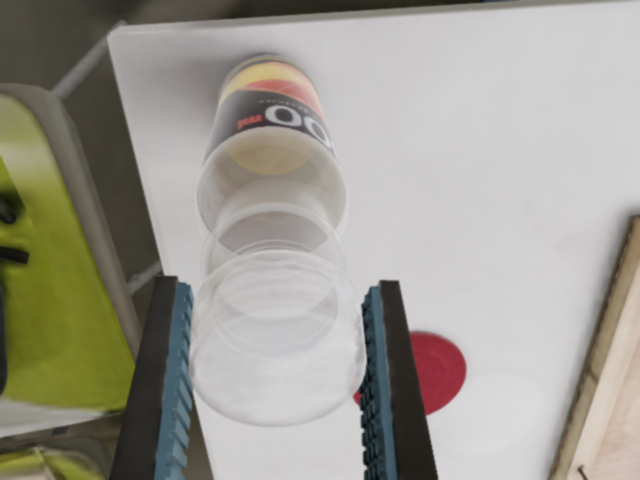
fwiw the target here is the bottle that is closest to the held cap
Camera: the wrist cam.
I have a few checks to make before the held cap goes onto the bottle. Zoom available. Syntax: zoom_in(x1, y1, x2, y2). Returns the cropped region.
zoom_in(140, 170, 420, 450)
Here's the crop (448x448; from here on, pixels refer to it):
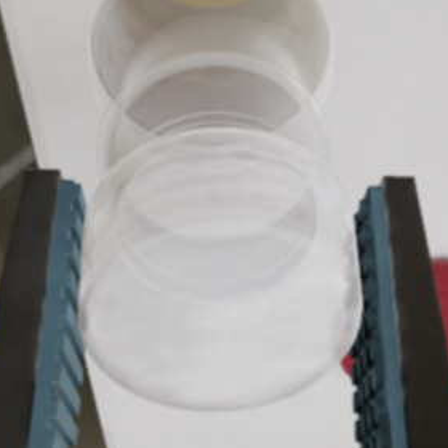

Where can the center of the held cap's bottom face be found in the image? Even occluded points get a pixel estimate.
[219, 229]

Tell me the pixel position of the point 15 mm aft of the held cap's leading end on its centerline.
[222, 301]

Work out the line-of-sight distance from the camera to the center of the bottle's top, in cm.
13.9 cm

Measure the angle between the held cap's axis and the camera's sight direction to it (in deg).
43

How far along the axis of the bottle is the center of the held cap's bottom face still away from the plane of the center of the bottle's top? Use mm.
3.7 mm

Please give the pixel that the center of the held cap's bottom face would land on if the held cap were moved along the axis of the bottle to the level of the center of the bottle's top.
[219, 215]

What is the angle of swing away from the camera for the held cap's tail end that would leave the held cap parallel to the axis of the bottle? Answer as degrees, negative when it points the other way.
-5

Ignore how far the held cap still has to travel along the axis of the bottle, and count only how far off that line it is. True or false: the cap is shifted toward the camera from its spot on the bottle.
False

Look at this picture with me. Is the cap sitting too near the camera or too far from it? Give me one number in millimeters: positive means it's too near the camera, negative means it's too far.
-0.6 mm
